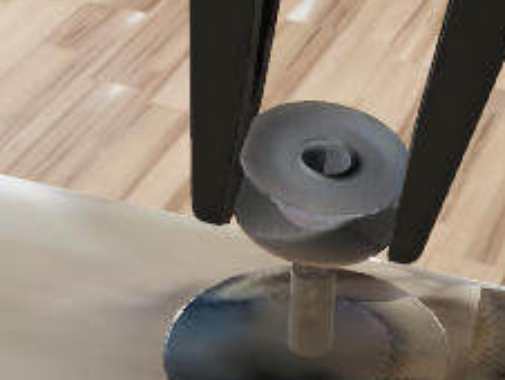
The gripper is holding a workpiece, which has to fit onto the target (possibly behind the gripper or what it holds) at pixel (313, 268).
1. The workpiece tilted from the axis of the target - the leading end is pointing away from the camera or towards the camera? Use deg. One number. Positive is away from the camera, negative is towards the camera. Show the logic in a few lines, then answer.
If it were straight, the workpiece would be seen about 57° from end-on
It's seen about 48° from end-on
Its top leans 57 - 48 = 9° towards the camera, so its leading end points away from the camera
Final answer: 9
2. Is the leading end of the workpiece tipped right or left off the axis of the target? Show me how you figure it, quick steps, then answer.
Leading end at (316, 207)
10 mm back along its center line: (327, 146)
If it were straight, that would be at (319, 138)
The difference has a component of 8.3 px right
At about 8.39 px/mm, that's 8.3 / 8.39 = 1.0 mm
Its top leans asin(1.0 / 10) = 6° that way, so its leading end points left
Final answer: left
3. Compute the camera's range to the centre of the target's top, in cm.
19.9 cm
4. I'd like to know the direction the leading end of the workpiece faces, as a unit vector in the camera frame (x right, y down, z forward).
[-0.22, 0.71, 0.66]
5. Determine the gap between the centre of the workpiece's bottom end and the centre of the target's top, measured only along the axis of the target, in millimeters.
8.6
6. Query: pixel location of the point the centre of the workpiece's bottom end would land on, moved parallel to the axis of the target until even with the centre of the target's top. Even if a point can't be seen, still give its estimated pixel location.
(313, 264)
